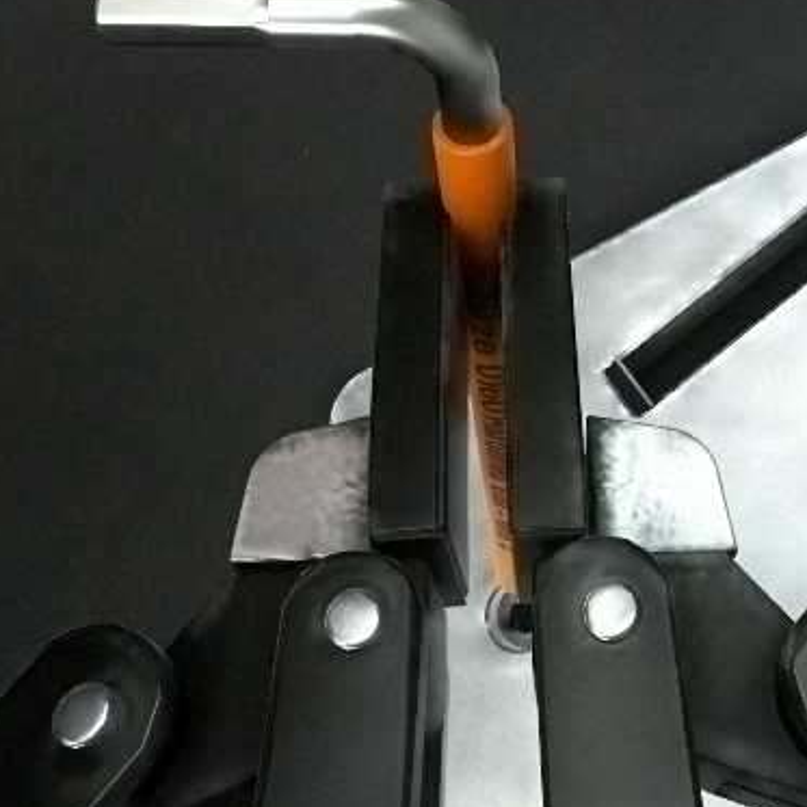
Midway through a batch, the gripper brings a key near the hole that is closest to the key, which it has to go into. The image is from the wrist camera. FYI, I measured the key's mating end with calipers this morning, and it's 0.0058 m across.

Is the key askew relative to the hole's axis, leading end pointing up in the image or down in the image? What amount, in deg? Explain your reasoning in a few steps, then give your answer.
Leading end at (519,592)
50 mm back along its center line: (508,491)
If it were straight, that would be at (436,595)
The difference has a component of 104.6 px up in the image
At about 6.98 px/mm, that's 104.6 / 6.98 = 15.0 mm
Its rear end leans asin(15.0 / 50) = 17° that way, so its leading end points down in the image
Answer: Down, 17°

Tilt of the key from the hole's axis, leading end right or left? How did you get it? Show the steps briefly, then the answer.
Leading end at (519,592)
50 mm back along its center line: (508,491)
If it were straight, that would be at (436,595)
The difference has a component of 63.4 px right
At about 6.26 px/mm, that's 63.4 / 6.26 = 10.1 mm
Its rear end leans asin(10.1 / 50) = 12° that way, so its leading end points left
Answer: Left

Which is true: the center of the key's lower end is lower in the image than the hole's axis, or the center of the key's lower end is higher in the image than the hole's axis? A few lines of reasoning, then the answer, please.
Leading end at (519,592), hole at (517,616)
Gap along the axis ≈ 2.9 mm
Pushed straight in, it lands at (522,592)
Its miss has a component of 24.0 px up in the image
Scale that way ≈ 5.69 px/mm
Offset = 24.0 / 5.69 = 4.2 mm
Answer: Higher

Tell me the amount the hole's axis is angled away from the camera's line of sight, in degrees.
15°
